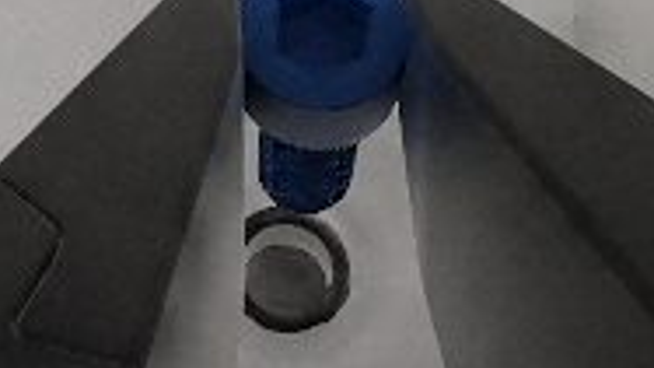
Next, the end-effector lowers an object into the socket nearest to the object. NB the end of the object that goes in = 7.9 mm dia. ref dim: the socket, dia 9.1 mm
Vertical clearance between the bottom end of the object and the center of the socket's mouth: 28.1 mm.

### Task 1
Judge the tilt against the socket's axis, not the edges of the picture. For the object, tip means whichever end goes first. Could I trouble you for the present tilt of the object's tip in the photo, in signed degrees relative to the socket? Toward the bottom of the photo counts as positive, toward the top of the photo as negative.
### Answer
+4°
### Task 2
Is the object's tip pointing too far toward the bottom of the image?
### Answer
Yes
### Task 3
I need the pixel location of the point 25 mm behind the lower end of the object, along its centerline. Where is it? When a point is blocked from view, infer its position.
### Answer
(319, 42)
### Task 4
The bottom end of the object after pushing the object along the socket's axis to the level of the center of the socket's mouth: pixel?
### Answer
(290, 252)
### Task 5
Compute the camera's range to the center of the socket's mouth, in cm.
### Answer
15.8 cm
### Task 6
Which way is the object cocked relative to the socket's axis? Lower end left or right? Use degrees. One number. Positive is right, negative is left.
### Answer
0
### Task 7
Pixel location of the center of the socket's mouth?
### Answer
(286, 268)
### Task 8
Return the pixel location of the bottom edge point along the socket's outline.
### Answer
(288, 316)
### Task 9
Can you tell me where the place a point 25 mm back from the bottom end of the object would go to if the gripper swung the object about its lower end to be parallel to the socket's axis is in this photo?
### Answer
(323, 64)
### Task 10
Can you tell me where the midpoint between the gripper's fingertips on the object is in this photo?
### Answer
(304, 47)
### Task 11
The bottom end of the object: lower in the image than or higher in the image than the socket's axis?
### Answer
higher
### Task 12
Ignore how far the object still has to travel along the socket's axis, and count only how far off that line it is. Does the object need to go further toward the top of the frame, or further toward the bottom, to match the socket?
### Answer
Further toward the bottom
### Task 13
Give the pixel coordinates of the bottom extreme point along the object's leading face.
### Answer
(307, 216)
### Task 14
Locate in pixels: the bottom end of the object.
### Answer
(305, 170)
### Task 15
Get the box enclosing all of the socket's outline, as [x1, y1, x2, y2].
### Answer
[240, 223, 332, 315]
